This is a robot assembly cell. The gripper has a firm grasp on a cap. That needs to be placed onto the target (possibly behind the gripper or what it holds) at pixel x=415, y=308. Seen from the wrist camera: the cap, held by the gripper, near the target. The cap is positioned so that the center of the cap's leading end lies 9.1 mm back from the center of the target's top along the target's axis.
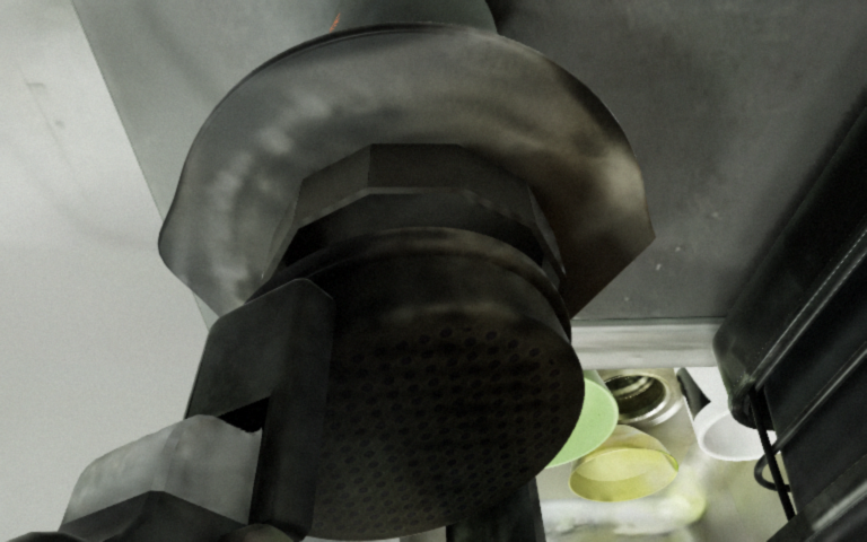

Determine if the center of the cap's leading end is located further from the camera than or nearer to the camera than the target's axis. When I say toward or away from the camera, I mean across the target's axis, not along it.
Further

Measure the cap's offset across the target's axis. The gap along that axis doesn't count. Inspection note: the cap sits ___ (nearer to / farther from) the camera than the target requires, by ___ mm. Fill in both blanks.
Farther from, 10 mm

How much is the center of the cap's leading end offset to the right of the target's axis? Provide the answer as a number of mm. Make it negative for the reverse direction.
-4

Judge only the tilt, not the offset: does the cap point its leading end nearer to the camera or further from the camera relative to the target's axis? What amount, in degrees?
5 deg further

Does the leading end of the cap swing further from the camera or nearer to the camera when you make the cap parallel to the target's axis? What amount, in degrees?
5 deg nearer

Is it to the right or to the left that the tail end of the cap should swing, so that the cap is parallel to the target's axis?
Left

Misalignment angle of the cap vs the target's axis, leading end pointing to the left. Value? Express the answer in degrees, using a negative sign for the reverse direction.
13

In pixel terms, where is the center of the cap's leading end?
(397, 373)

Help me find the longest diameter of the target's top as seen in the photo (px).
304

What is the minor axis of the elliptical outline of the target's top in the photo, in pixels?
210

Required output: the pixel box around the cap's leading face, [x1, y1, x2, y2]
[210, 224, 562, 480]

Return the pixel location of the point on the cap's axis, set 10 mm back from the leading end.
(407, 410)

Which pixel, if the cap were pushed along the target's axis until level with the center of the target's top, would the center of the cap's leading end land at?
(398, 340)

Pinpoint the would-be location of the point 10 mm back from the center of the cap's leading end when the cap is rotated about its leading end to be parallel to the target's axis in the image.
(396, 414)

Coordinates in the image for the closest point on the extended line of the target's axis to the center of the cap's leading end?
(415, 341)
